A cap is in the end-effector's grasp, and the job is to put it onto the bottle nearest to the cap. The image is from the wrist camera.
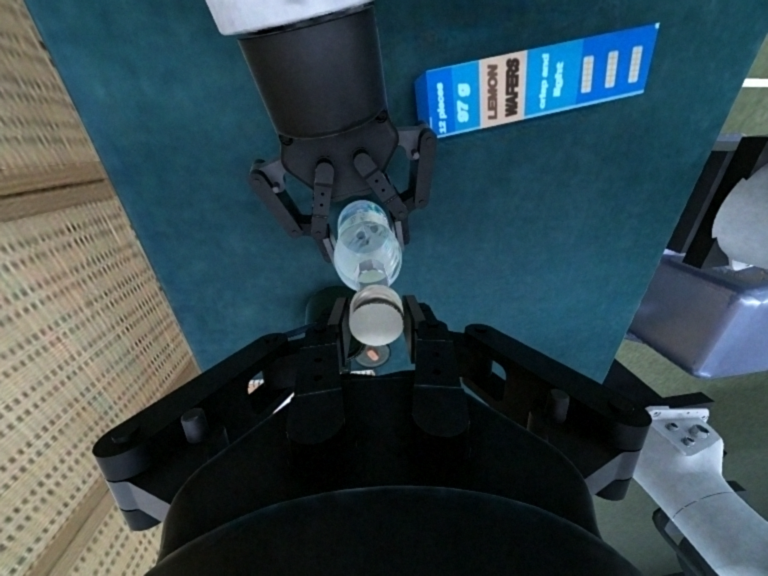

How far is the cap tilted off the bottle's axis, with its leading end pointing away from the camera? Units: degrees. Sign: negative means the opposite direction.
-1
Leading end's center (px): [376, 306]
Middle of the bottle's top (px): [372, 284]
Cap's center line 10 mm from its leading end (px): [376, 315]
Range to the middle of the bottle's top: 19.3 cm
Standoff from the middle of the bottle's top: 31.5 mm
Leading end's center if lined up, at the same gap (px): [376, 308]
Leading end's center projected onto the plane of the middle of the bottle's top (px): [372, 282]
